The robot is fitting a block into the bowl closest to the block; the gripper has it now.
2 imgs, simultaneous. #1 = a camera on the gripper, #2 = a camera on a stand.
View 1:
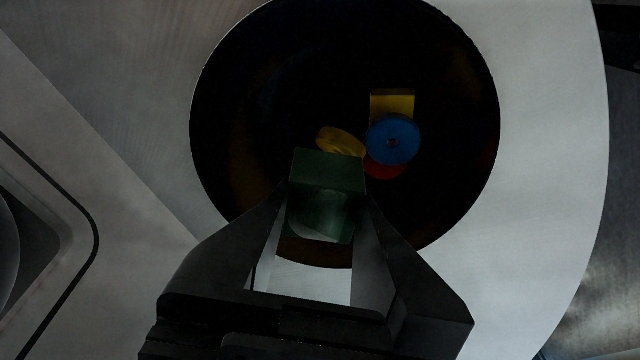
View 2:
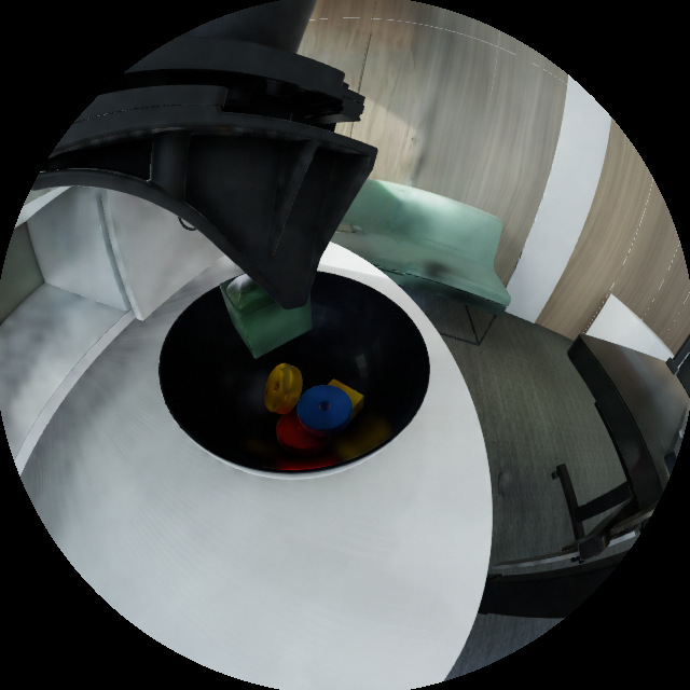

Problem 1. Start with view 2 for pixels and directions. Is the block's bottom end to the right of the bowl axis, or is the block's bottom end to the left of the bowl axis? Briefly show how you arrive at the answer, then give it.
Leading end at (270, 325), bowl at (293, 330)
Gap along the axis ≈ 3.7 mm
Pushed straight in, it lands at (270, 330)
Its miss has a component of 22.9 px left
Scale that way ≈ 1.62 px/mm
Offset = 22.9 / 1.62 = 14.1 mm
Answer: Left

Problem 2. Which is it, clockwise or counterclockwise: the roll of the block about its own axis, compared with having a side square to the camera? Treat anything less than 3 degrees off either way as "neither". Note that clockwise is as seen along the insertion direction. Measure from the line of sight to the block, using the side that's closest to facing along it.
Counterclockwise

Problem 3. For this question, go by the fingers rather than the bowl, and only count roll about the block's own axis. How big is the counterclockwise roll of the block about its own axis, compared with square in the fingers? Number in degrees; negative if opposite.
+1

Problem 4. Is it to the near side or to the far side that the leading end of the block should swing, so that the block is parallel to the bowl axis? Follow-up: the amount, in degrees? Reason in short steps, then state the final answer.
Leading end at (270, 325)
20 mm back along its center line: (264, 299)
If it were straight, that would be at (268, 297)
The difference has a component of 1.6 px to the near side
At about 0.98 px/mm, that's 1.6 / 0.98 = 1.6 mm
Its rear end leans asin(1.6 / 20) = 5° that way, so its leading end points to the far side
Answer: 5 degrees to the near side

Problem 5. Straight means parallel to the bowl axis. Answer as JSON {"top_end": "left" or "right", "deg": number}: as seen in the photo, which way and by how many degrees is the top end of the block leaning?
{"top_end": "left", "deg": 6}

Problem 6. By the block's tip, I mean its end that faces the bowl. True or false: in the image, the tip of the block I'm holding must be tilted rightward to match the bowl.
False
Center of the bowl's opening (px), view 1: (340, 159)
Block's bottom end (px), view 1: (323, 178)
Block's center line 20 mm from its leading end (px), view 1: (322, 201)
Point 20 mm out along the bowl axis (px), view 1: (341, 177)
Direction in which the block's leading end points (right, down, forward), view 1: [0.04, -0.61, 0.79]
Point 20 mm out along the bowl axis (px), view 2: (293, 303)
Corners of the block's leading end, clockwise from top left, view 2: (231, 322), (282, 298), (313, 329), (255, 360)
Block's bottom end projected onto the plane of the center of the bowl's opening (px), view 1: (323, 175)
